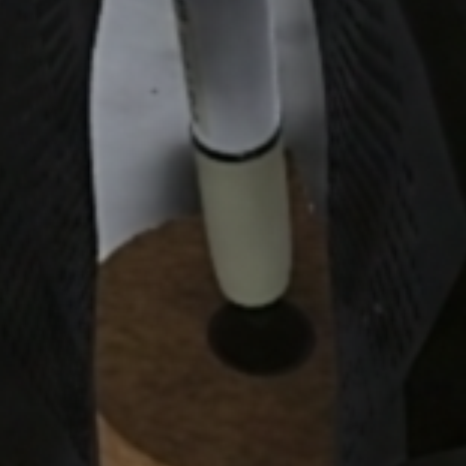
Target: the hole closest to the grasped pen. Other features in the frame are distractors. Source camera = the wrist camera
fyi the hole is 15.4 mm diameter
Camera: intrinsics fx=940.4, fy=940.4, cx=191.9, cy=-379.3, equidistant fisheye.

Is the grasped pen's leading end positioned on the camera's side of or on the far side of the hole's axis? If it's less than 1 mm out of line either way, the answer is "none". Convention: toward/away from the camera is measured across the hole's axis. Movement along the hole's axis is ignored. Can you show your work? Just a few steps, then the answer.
Leading end at (259, 318), hole at (261, 335)
Gap along the axis ≈ 1.1 mm
Pushed straight in, it lands at (258, 322)
Its miss has a component of 11.8 px away from the camera
Scale that way ≈ 4.49 px/mm
Offset = 11.8 / 4.49 = 2.6 mm
=> Far side

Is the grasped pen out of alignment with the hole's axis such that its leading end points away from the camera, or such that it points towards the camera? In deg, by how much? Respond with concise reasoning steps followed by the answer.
If it were straight, the grasped pen would be seen about 38° from end-on
It's seen about 28° from end-on
Its back end leans 38 - 28 = 10° towards the camera, so its leading end points away from the camera
=> Away, 10°

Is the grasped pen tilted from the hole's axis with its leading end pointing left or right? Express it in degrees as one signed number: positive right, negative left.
+8
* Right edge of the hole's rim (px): (308, 342)
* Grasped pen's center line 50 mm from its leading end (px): (238, 146)
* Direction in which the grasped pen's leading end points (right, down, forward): [0.10, 0.94, 0.34]
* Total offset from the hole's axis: 2.8 mm
